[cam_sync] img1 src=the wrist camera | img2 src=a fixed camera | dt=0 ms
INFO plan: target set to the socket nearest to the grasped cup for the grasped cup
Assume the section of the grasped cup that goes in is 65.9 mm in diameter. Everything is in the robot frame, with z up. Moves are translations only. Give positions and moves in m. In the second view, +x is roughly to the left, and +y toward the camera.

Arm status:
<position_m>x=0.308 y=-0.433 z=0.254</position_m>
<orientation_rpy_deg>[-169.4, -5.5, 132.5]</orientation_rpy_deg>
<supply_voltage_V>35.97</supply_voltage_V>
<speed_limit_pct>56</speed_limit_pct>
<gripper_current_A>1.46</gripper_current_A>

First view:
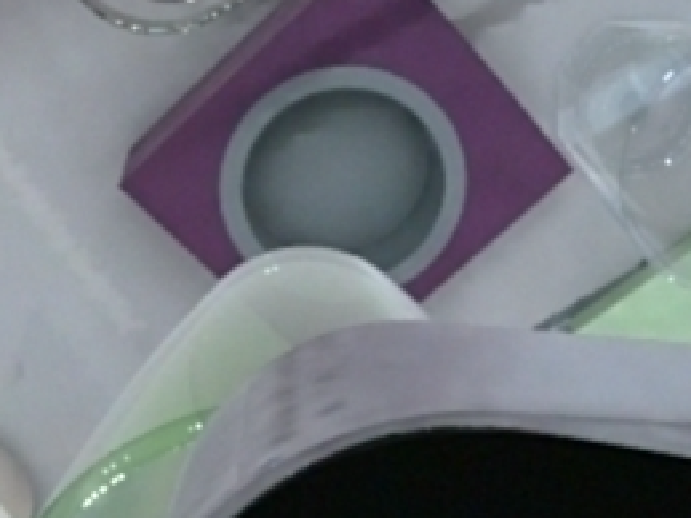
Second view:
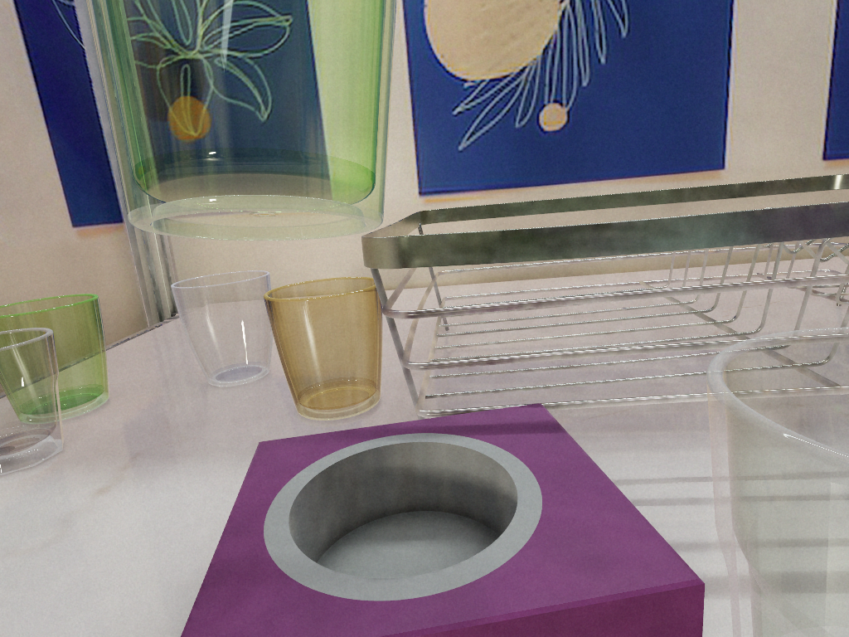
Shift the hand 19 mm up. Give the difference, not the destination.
x=0.000 y=0.000 z=0.019

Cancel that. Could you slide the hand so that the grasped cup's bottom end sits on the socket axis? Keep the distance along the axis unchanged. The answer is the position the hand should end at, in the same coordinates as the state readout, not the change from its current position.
x=0.281 y=-0.433 z=0.254
